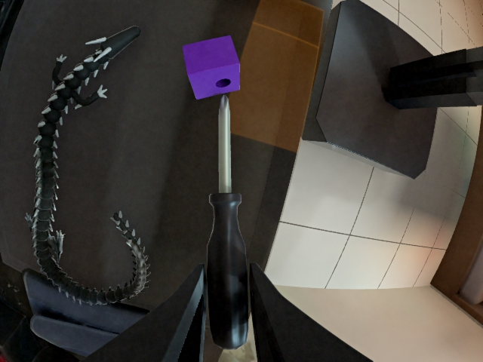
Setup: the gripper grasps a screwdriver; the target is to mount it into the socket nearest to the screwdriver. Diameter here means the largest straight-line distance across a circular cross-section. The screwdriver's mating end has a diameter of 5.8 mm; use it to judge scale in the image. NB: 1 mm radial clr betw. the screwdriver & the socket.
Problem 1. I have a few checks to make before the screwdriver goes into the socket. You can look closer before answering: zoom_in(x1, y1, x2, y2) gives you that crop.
zoom_in(180, 60, 280, 160)
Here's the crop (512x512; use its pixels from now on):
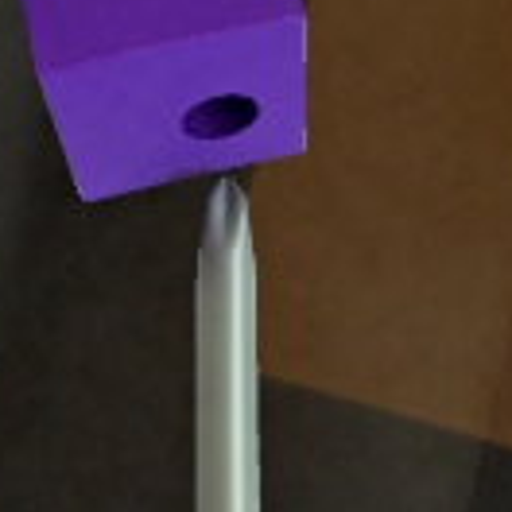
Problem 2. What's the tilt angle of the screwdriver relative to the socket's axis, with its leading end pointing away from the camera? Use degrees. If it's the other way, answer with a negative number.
1
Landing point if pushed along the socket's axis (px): (221, 162)
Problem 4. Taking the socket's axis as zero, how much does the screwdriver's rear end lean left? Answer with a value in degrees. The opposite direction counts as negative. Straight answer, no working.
13
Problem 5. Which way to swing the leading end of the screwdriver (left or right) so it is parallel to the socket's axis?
Left
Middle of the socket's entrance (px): (220, 117)
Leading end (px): (226, 180)
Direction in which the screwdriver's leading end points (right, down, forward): [-0.03, -0.99, 0.15]
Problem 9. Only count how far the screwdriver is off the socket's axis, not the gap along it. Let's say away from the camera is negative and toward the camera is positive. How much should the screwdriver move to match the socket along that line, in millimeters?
+8.6 mm
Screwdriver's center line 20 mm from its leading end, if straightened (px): (271, 351)
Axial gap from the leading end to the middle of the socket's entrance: 2.2 mm
